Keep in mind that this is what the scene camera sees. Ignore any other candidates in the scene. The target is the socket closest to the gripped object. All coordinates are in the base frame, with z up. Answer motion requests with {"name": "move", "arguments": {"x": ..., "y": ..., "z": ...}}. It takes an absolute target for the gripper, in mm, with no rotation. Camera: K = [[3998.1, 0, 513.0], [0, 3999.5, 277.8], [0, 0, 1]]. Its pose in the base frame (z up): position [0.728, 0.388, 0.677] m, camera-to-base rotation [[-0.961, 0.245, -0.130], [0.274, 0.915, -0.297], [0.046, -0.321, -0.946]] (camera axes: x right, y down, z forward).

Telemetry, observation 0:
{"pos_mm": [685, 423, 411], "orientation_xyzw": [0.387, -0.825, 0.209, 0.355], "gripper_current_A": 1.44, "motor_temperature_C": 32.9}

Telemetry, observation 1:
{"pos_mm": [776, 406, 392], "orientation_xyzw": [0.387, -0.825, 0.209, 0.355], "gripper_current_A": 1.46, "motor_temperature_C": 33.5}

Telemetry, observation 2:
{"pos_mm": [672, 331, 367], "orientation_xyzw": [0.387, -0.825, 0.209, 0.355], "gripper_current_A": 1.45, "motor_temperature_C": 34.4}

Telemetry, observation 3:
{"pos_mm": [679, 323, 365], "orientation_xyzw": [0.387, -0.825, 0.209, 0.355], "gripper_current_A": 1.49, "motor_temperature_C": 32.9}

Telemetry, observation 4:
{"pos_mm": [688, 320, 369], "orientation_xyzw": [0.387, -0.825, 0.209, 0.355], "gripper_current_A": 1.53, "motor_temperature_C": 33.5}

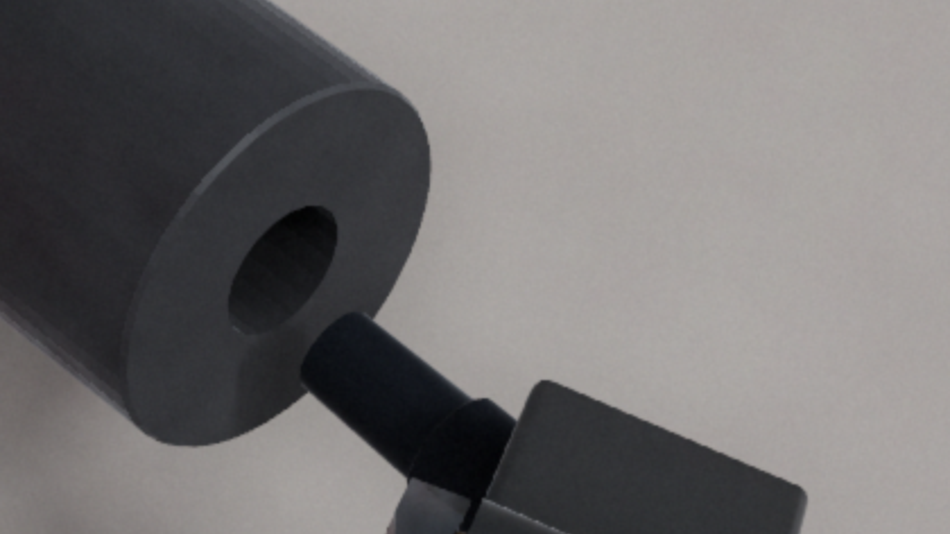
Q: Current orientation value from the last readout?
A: [0.387, -0.825, 0.209, 0.355]

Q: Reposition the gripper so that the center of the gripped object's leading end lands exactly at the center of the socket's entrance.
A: {"name": "move", "arguments": {"x": 690, "y": 312, "z": 368}}
